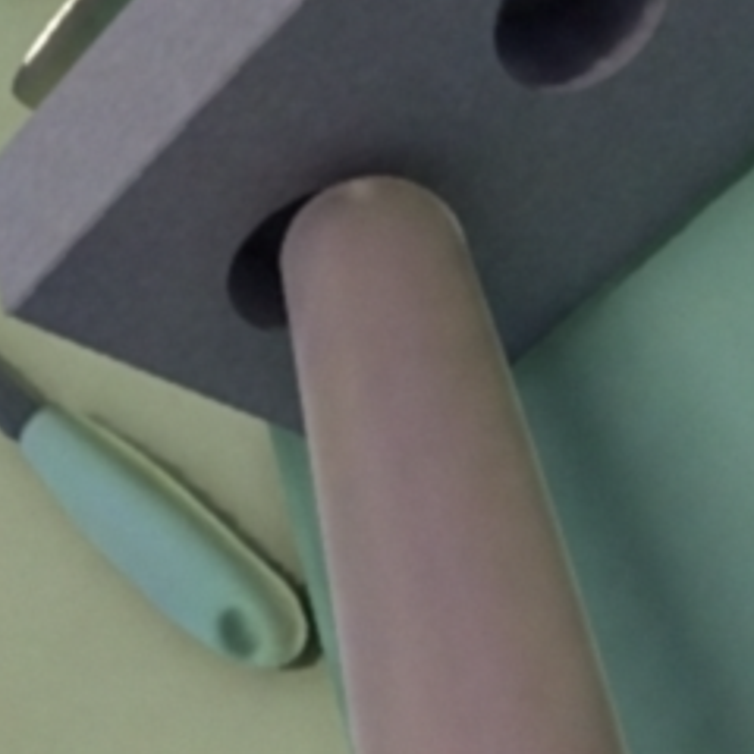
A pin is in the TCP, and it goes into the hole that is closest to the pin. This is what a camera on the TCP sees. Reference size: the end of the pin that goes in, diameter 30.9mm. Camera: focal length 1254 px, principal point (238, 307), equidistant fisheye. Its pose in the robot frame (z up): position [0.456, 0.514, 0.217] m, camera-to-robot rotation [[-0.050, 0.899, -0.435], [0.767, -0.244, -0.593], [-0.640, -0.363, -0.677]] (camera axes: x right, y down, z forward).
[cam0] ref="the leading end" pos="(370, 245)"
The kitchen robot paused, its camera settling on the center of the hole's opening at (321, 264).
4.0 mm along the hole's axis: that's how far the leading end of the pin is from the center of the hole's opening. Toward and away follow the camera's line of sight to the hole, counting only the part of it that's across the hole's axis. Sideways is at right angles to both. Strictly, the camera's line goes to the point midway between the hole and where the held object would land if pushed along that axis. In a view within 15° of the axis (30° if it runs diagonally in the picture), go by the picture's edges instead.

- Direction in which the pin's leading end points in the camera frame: [-0.07, -0.64, 0.77]
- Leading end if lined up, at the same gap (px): (329, 280)
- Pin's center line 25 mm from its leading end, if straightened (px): (432, 351)
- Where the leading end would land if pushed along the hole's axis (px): (361, 230)
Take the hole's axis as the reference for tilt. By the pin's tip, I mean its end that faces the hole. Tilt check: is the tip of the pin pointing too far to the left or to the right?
right
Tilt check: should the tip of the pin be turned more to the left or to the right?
left
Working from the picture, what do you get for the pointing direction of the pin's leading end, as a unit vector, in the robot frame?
[-0.90, -0.35, -0.25]
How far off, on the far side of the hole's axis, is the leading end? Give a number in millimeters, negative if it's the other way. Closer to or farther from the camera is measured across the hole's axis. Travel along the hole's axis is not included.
-3
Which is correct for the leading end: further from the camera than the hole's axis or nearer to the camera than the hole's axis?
Nearer
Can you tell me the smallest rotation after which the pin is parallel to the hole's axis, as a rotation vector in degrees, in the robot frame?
[-7, 13, 6]
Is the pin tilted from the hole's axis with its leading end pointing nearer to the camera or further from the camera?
Further
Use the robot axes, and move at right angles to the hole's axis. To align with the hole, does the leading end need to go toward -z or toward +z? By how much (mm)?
0 mm
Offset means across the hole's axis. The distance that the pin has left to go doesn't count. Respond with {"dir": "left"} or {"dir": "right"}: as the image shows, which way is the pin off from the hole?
{"dir": "right"}
